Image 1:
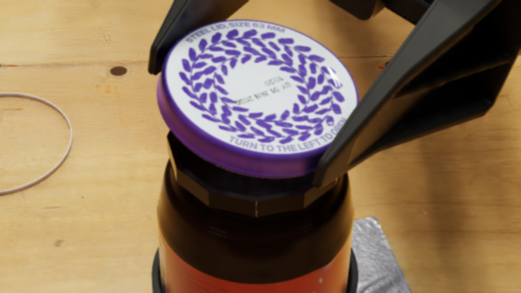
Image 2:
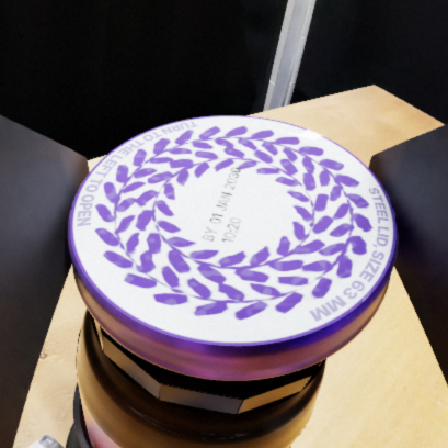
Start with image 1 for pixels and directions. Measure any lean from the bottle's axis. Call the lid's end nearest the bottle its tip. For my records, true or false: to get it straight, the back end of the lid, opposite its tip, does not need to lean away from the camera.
False

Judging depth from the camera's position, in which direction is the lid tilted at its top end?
Toward the camera's position

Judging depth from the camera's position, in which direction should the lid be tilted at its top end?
Away from the camera's position

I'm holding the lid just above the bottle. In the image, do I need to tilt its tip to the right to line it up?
Yes
